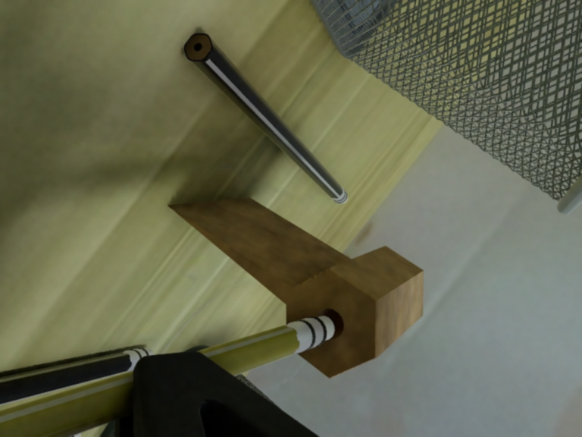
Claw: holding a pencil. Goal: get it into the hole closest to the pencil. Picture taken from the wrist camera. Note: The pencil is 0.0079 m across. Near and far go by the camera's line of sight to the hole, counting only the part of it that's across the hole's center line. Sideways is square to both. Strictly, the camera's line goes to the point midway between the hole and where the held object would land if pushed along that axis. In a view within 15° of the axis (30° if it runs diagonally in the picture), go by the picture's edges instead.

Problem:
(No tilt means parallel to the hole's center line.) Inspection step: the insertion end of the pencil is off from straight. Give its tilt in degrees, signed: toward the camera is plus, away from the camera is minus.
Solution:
9°
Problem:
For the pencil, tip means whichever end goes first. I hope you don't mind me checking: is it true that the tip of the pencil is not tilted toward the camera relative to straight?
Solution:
No
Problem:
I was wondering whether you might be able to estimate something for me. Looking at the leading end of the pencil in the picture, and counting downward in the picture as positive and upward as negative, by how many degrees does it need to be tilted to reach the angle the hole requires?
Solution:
-8°
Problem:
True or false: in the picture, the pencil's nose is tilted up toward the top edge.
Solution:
False
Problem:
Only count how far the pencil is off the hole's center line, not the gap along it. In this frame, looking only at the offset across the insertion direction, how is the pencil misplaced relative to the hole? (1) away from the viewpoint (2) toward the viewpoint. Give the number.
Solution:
1
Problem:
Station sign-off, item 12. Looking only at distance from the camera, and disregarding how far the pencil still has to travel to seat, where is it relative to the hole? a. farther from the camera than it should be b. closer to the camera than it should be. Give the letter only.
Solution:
a
